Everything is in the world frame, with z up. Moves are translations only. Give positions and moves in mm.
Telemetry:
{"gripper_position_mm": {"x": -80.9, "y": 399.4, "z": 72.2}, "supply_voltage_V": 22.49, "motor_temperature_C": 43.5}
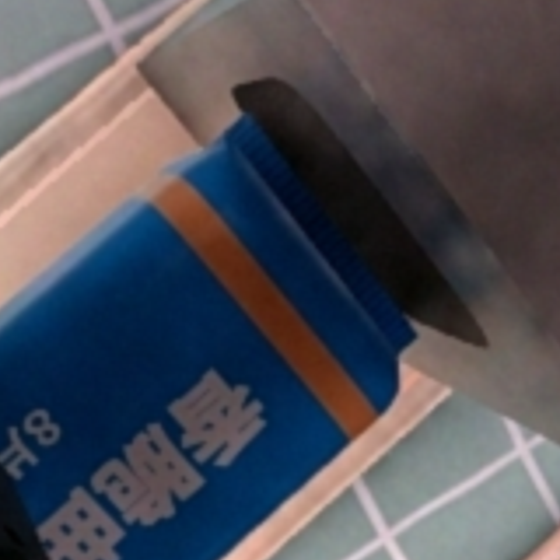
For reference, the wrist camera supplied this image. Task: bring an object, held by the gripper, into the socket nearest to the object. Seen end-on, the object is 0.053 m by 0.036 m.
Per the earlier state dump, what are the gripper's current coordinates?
{"x": -80.9, "y": 399.4, "z": 72.2}

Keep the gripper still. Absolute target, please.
{"x": -80.9, "y": 399.4, "z": 72.2}

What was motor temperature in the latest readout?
43.5 C
